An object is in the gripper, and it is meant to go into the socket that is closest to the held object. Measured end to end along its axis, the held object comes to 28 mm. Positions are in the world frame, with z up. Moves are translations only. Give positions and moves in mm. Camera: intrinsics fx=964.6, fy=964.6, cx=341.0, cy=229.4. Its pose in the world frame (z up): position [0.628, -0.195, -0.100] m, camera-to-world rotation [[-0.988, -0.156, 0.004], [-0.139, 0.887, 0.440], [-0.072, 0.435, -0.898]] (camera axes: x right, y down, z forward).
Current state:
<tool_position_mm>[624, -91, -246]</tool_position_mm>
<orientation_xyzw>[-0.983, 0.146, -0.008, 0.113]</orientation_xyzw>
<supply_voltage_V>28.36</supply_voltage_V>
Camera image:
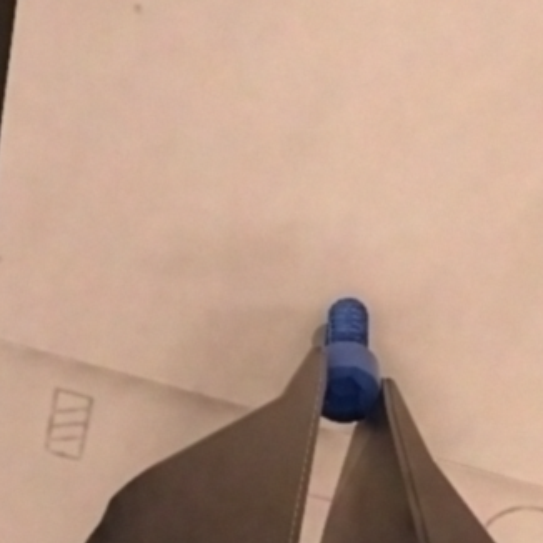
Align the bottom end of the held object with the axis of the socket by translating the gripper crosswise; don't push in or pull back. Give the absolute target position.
[626, -83, -246]
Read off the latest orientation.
[-0.983, 0.146, -0.008, 0.113]
